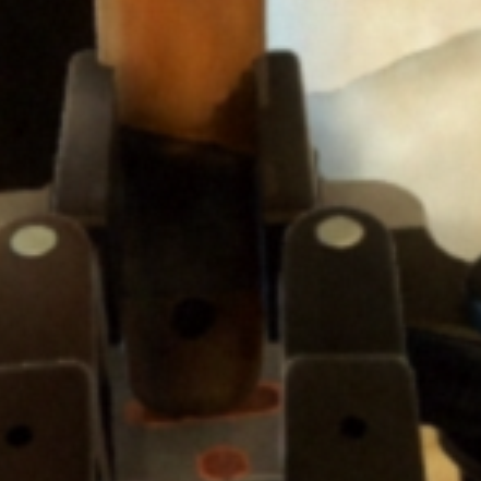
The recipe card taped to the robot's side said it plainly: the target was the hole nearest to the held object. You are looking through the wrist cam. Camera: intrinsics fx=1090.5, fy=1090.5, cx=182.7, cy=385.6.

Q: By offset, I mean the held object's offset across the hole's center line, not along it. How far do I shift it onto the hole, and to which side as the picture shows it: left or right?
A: 2.5 mm to the right
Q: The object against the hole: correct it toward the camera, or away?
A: away
